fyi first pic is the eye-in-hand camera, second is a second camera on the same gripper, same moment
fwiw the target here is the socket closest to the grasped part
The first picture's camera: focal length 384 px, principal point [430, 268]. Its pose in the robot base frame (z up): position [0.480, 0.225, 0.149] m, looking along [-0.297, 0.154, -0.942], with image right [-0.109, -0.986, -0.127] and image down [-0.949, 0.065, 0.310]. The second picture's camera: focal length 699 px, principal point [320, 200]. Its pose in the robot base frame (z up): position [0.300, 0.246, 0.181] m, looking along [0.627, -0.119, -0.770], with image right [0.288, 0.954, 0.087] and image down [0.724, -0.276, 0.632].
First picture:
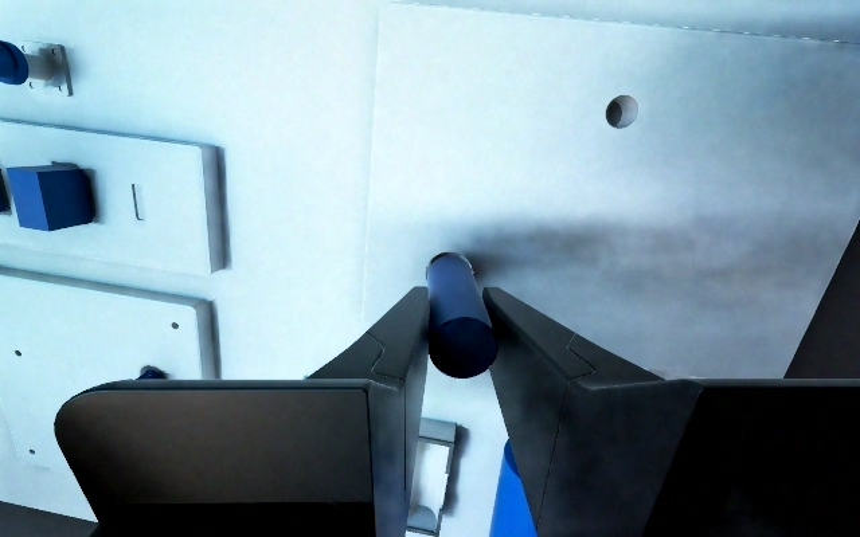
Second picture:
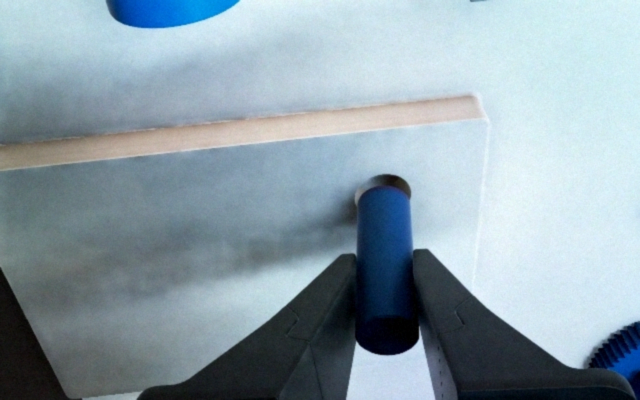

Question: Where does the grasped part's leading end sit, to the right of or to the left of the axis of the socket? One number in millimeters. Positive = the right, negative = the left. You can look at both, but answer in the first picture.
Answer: 0.2

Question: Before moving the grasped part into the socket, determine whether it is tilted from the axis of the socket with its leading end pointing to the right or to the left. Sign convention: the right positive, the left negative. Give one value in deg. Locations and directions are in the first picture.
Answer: -8

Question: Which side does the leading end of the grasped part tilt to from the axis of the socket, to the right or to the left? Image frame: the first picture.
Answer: left
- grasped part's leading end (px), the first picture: [449, 277]
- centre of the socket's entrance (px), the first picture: [449, 275]
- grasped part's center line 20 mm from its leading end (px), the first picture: [454, 299]
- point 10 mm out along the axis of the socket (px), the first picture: [447, 285]
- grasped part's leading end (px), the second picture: [383, 204]
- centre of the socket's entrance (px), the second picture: [382, 196]
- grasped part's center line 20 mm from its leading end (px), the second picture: [385, 252]
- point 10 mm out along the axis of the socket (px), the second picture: [388, 218]
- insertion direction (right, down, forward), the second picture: [-0.09, -0.63, 0.77]
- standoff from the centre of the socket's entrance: 3.1 mm
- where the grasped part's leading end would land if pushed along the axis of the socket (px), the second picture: [382, 198]
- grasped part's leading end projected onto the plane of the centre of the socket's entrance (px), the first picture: [450, 274]

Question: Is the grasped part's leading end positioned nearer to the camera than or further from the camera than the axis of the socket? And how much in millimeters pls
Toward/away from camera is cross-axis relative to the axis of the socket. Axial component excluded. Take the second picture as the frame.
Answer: 0.4 mm further

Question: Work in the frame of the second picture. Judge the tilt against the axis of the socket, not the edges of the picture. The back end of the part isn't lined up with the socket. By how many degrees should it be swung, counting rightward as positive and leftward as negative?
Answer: +8°
